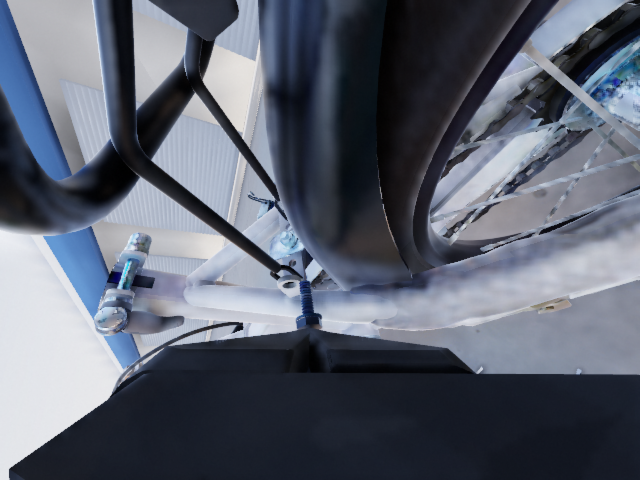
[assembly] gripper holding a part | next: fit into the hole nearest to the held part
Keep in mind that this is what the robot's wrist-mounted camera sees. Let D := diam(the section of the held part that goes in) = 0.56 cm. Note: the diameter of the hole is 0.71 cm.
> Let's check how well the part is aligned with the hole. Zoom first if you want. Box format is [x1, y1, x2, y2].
[250, 240, 350, 340]
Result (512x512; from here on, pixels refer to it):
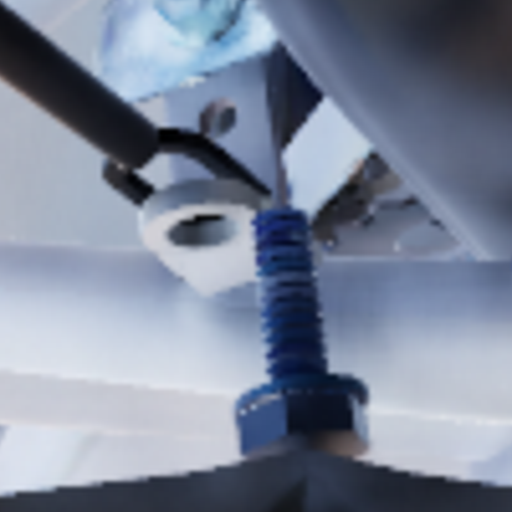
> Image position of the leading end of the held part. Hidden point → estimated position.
x=280, y=221
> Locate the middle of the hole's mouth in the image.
x=203, y=231
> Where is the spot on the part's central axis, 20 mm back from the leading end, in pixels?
x=304, y=433
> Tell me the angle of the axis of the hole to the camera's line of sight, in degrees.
63 deg
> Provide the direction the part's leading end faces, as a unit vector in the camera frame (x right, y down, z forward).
[-0.14, -0.79, 0.60]
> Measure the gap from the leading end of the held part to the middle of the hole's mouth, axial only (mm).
2.3 mm
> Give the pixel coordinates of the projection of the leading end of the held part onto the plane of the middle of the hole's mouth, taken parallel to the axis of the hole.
x=277, y=199
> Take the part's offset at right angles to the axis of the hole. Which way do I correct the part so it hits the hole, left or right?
left
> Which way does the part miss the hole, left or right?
right
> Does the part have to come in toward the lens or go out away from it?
out
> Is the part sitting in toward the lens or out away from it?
in
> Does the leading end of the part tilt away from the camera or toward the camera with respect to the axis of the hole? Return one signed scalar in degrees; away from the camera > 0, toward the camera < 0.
0
